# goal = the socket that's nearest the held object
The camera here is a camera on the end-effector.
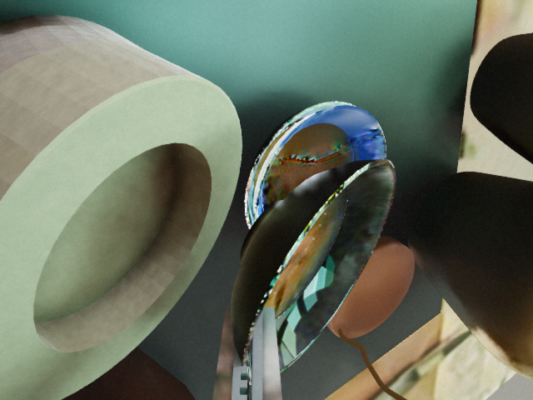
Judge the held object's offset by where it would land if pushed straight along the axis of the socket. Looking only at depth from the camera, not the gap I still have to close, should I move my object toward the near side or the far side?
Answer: Toward the near side.

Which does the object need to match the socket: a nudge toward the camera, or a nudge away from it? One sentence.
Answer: It needs a nudge toward the camera.

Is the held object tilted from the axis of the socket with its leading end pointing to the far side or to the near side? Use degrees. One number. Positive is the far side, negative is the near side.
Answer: +8

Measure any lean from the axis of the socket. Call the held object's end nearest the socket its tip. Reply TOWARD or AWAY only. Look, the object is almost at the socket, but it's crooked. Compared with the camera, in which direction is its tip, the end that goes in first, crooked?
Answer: AWAY
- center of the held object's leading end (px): (267, 235)
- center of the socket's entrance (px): (139, 249)
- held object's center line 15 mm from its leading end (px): (300, 256)
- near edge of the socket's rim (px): (68, 221)
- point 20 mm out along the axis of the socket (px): (189, 282)
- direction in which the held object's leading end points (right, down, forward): [-0.76, -0.46, 0.45]

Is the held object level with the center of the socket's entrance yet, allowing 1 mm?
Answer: no
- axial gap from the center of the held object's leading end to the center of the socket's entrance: 25.1 mm
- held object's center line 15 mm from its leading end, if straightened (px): (302, 256)
